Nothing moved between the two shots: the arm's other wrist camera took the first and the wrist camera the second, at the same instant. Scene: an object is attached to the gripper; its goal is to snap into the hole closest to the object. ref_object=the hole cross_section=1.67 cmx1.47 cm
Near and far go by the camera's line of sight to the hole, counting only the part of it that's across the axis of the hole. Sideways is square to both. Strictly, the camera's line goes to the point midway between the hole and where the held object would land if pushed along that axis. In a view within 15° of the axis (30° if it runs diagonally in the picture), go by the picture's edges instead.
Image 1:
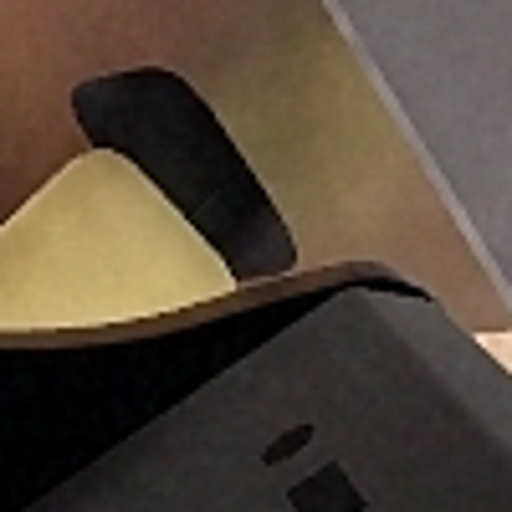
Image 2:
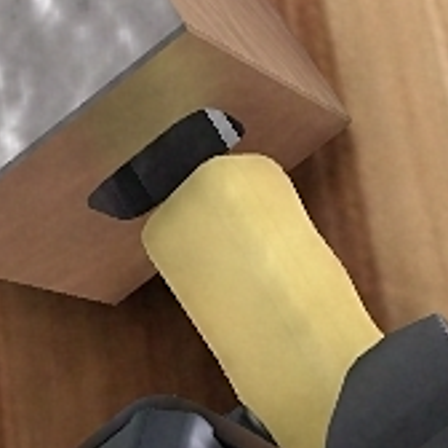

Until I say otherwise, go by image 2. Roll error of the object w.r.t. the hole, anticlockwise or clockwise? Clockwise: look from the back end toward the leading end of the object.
anticlockwise
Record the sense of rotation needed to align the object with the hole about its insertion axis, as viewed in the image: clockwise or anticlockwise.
clockwise
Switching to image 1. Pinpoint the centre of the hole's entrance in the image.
(182, 177)
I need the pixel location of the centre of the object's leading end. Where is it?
(156, 231)
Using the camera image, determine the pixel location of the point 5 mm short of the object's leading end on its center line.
(106, 276)
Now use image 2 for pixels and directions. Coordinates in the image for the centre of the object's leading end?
(198, 186)
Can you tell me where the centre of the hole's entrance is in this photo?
(166, 165)
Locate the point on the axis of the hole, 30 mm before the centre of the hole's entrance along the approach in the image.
(323, 421)
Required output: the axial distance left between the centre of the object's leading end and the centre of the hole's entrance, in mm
4
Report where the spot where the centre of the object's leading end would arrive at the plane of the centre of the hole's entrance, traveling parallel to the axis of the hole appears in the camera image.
(179, 156)
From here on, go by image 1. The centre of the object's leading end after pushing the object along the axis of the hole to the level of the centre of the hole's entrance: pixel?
(193, 198)
